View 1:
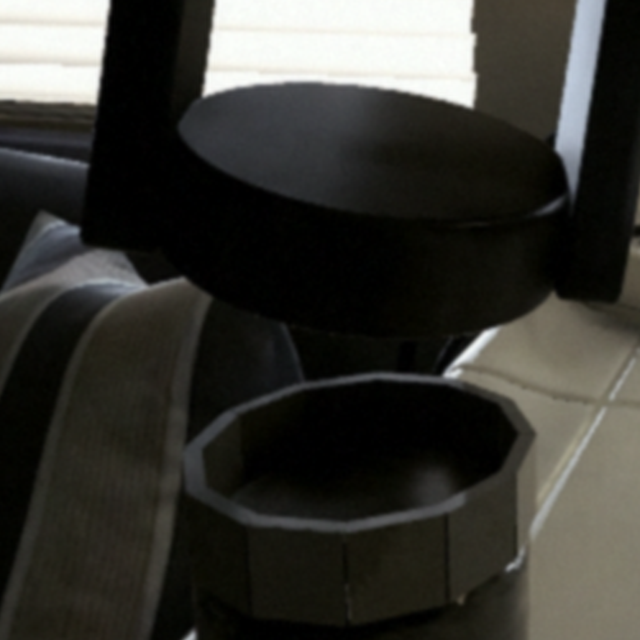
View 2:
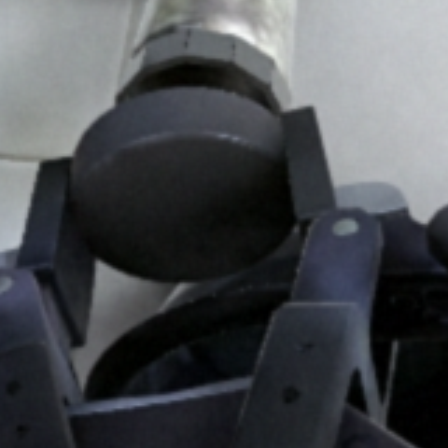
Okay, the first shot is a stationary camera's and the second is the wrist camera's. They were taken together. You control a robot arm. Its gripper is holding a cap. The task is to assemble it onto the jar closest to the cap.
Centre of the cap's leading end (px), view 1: (366, 246)
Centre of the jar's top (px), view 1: (363, 439)
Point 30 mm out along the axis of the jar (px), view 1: (353, 190)
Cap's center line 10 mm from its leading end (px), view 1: (378, 167)
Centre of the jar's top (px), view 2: (199, 127)
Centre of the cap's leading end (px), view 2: (183, 168)
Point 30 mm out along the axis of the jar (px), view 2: (181, 222)
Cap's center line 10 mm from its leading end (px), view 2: (186, 205)
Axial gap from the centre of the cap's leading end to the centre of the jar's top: 21.3 mm
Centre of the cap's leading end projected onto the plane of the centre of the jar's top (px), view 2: (196, 103)
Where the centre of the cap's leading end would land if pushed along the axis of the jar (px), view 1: (373, 413)
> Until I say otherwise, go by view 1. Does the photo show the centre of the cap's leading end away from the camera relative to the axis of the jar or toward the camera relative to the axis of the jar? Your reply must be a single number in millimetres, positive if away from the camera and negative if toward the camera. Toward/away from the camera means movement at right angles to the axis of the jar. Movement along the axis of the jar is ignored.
6.7
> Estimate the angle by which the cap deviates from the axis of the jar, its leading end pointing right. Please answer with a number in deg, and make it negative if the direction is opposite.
-10
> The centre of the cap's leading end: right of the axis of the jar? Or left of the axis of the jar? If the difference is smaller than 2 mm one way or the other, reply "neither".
neither
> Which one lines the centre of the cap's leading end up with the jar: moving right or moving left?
Left
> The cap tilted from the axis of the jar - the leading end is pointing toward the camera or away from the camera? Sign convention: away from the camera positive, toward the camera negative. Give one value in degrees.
7
